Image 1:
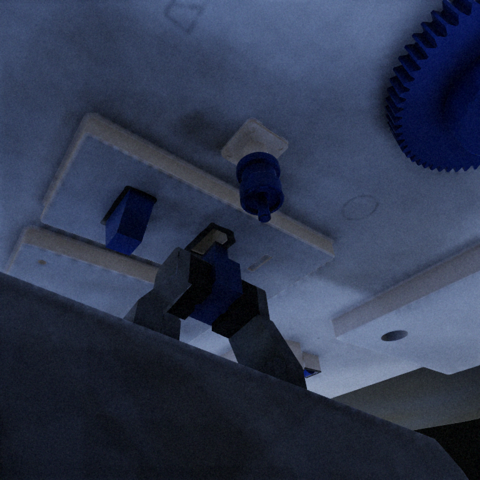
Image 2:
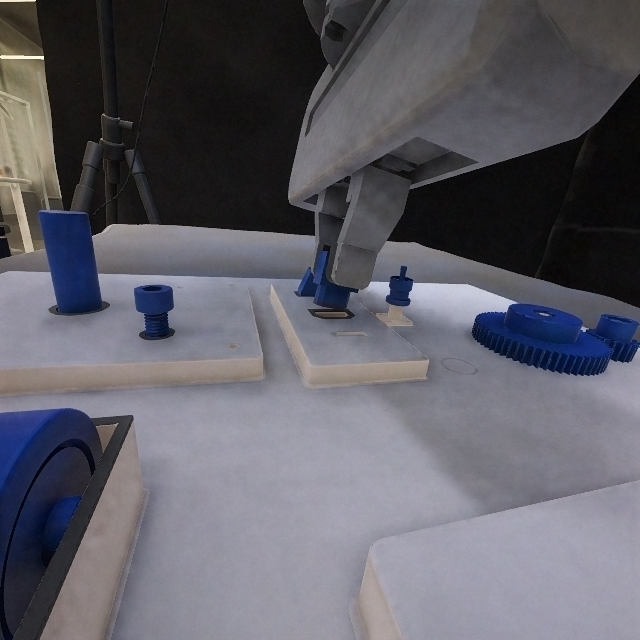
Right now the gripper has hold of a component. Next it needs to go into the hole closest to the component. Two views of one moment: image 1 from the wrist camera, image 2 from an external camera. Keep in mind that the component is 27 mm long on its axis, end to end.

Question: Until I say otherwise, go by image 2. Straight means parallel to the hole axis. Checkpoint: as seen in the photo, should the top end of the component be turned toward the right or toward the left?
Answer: left

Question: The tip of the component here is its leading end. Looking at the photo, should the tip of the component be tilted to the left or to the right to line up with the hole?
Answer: To the right.

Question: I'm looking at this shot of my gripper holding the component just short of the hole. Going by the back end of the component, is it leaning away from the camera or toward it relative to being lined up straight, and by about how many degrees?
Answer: Away from the camera, 11°

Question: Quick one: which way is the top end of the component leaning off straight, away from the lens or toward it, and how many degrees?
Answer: Away from the lens, 11°

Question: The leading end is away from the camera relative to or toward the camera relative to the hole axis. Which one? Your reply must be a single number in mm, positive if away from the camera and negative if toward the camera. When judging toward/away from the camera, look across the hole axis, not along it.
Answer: -3.1

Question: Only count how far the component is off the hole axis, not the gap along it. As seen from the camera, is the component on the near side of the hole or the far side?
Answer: near

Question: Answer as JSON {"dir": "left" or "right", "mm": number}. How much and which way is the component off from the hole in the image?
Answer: {"dir": "left", "mm": 1.7}

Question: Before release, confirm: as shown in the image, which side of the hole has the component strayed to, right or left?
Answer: Left

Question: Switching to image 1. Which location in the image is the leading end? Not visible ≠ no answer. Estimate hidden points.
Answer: (212, 257)

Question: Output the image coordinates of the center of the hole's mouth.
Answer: (210, 244)

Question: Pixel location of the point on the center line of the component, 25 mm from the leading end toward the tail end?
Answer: (212, 300)

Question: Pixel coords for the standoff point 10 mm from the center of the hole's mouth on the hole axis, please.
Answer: (211, 263)

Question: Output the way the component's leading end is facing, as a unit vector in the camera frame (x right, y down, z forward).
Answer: [-0.07, -0.61, 0.79]

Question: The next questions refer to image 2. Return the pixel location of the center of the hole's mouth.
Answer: (332, 313)

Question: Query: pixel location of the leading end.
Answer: (330, 307)

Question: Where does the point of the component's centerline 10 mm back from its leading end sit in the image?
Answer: (334, 288)

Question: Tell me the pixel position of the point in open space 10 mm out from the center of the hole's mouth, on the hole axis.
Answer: (334, 295)

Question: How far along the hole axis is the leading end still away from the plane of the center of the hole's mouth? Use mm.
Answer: 4.4 mm

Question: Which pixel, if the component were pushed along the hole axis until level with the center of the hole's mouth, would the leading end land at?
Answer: (329, 315)

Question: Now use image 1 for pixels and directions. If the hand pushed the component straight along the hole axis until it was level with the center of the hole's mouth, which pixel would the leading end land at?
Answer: (212, 249)
